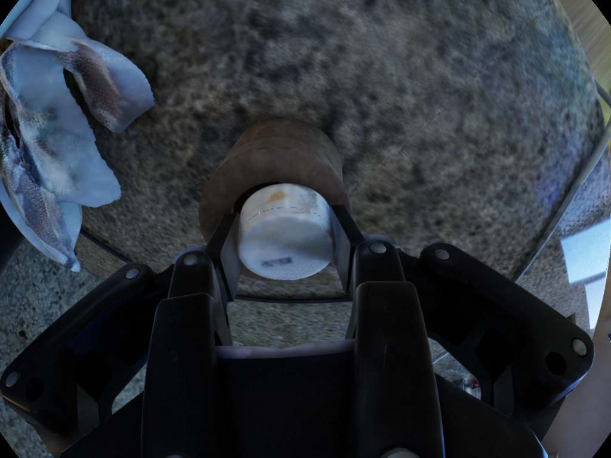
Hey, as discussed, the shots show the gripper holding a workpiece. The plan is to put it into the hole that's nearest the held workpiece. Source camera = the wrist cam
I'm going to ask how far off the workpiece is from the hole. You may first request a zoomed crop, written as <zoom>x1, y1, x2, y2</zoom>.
<zoom>200, 100, 410, 310</zoom>
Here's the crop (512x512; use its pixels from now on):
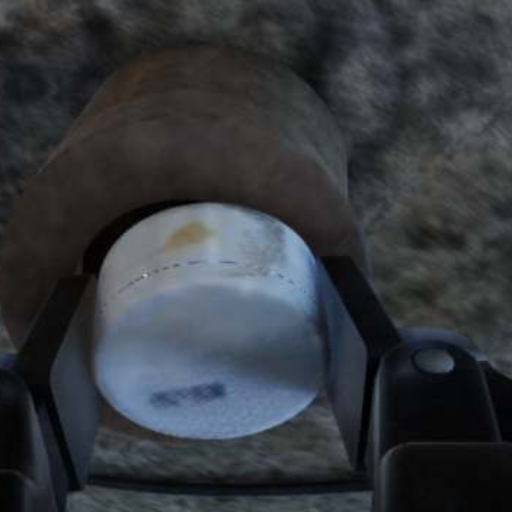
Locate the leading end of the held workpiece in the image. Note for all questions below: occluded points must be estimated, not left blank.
(209, 294)
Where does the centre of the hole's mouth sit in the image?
(182, 304)
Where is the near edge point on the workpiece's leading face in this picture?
(214, 201)
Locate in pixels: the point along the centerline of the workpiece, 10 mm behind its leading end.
(210, 333)
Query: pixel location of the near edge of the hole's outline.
(184, 199)
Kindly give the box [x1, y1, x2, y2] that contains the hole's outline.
[72, 200, 293, 392]
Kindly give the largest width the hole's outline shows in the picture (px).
222 px
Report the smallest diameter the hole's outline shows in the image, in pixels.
192 px
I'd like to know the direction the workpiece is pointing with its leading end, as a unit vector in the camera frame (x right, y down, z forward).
[-0.07, -0.70, 0.71]
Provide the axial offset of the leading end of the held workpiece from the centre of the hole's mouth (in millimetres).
5 mm
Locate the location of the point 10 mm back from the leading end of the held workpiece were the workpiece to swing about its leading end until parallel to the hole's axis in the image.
(209, 323)
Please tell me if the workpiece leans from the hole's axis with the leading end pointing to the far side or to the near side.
Near side
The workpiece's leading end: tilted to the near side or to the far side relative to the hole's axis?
Near side
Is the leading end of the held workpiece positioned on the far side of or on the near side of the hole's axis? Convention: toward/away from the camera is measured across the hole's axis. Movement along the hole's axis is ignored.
Near side
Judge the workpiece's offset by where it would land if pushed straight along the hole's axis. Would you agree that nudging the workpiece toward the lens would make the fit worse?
Yes
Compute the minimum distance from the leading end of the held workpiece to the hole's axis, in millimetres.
7 mm
